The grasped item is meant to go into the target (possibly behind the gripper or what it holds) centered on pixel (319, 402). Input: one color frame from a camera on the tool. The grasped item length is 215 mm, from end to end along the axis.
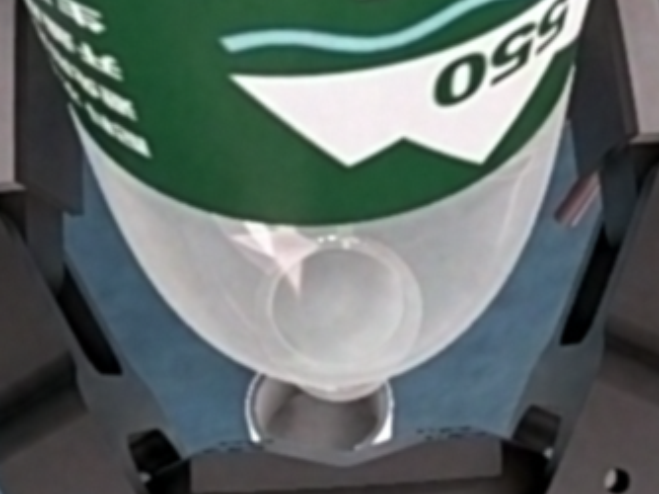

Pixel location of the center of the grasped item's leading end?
(339, 343)
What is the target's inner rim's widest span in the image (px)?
127
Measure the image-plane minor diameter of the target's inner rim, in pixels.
105
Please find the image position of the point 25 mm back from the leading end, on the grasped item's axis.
(336, 290)
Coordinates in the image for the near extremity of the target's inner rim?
(322, 458)
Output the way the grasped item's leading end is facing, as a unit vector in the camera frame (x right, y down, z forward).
[0.14, 0.48, 0.87]
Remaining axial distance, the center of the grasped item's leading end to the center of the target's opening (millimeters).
10.6 mm
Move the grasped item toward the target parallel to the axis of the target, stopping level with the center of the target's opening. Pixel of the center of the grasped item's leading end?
(341, 371)
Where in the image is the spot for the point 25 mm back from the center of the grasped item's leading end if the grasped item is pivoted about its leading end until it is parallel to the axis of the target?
(335, 266)
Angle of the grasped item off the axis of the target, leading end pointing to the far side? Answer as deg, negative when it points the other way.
12
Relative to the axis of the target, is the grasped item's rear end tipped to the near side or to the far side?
near side
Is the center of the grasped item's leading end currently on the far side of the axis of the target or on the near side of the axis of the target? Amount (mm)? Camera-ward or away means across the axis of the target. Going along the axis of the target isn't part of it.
7.8 mm to the far side
